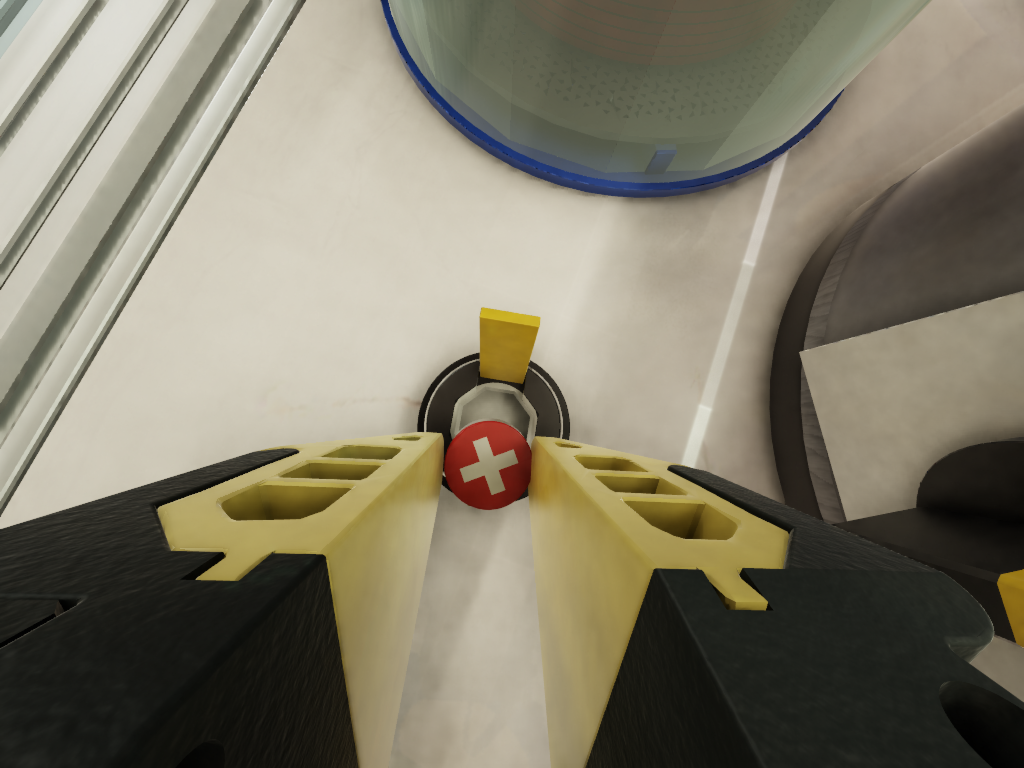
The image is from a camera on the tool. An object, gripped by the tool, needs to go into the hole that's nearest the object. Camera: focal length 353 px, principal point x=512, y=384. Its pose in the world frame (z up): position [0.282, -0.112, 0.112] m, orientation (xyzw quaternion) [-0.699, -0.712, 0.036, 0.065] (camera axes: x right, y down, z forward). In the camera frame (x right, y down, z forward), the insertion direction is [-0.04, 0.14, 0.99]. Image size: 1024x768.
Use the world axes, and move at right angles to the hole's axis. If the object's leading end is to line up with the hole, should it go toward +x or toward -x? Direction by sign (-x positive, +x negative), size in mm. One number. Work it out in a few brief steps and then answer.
Move to the right ≈ 1.0 mm, along [-0.02, 1.00, 0.00]
Move toward the bottom of the picture ≈ -7.7 mm, along [1.00, 0.02, 0.00]
x: 1.0 × -0.02 + -7.7 × 1.0 = -7.7 mm
Answer: 7.7
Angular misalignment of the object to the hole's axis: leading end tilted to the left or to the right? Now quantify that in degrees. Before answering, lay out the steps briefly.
Leading end at x=489, y=459
10 mm back along its center line: x=489, y=467
If it were straight, that would be at x=488, y=461
The difference has a component of 1.1 px to the right
At about 4.18 px/mm, that's 1.1 / 4.18 = 0.3 mm
Its tail end leans asin(0.3 / 10) = 2° that way, so its leading end points to the left
Answer: 2 degrees left
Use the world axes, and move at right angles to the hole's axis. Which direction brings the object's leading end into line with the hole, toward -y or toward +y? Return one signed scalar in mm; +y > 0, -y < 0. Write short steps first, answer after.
Move to the right ≈ 1.0 mm, along [-0.02, 1.00, 0.00]
Move toward the bottom of the picture ≈ -7.7 mm, along [1.00, 0.02, 0.00]
y: 1.0 × 1.0 + -7.7 × 0.02 = 0.8 mm
Answer: 0.8
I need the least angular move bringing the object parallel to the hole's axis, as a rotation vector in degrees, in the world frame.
[2, -8, 0]
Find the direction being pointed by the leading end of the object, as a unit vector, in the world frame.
[-0.14, -0.03, -0.99]
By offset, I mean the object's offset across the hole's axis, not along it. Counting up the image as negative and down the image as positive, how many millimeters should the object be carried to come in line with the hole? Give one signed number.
-7.7 mm
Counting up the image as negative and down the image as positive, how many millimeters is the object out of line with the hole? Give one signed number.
+7.7 mm
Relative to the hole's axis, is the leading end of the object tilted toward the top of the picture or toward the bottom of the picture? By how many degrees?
8 degrees up
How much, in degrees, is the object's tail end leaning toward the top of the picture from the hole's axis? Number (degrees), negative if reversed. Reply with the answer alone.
-8
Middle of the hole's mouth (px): x=493, y=430
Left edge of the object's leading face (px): x=447, y=459
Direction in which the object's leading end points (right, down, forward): [-0.07, 0.00, 1.00]
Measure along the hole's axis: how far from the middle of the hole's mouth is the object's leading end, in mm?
Hard to tell when looking along the axis: roughly 3 to 15 mm. A look from the side would help.
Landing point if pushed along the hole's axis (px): x=489, y=456
